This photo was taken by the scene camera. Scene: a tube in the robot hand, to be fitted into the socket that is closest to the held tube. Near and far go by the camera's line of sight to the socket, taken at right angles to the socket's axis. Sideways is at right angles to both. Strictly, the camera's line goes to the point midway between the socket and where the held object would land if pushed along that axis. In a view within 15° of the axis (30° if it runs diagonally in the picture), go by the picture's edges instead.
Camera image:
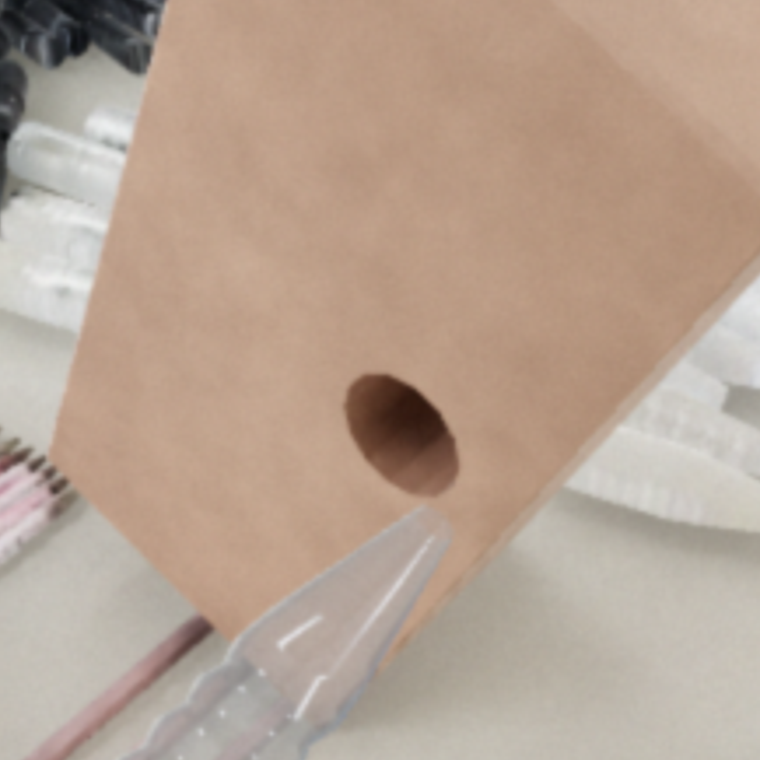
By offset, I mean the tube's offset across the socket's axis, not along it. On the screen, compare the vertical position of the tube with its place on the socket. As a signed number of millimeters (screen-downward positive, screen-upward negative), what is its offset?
+7.0 mm

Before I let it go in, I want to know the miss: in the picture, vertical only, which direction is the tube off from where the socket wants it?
Down

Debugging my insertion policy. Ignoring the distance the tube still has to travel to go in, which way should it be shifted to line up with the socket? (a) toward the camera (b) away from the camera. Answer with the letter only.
b

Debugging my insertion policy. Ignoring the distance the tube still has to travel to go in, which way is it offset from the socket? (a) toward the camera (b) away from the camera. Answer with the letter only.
a

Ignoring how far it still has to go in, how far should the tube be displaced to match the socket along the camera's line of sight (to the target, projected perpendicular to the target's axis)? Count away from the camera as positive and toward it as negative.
+2.3 mm

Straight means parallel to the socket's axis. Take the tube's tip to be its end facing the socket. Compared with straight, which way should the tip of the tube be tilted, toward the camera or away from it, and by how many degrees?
Away from the camera, 4°

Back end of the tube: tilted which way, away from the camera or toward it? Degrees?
Away from the camera, 4°

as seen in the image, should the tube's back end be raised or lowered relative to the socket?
it should be raised.

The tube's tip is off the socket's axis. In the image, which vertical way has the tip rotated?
Up

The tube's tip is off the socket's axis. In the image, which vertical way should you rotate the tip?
Down
